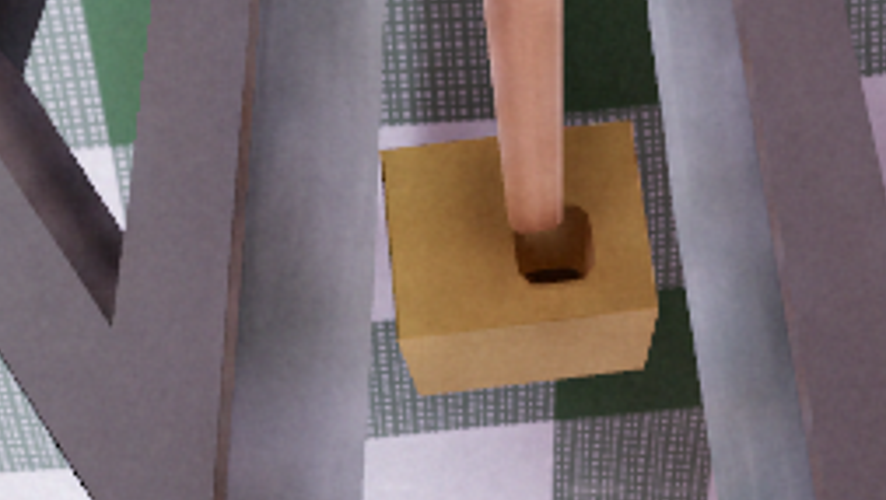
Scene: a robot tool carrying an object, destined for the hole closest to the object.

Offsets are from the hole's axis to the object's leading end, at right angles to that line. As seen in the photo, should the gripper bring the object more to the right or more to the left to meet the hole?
It should bring it more to the right.

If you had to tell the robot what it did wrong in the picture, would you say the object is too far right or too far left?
I'd say it's too far left.

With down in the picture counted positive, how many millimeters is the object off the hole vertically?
-3 mm
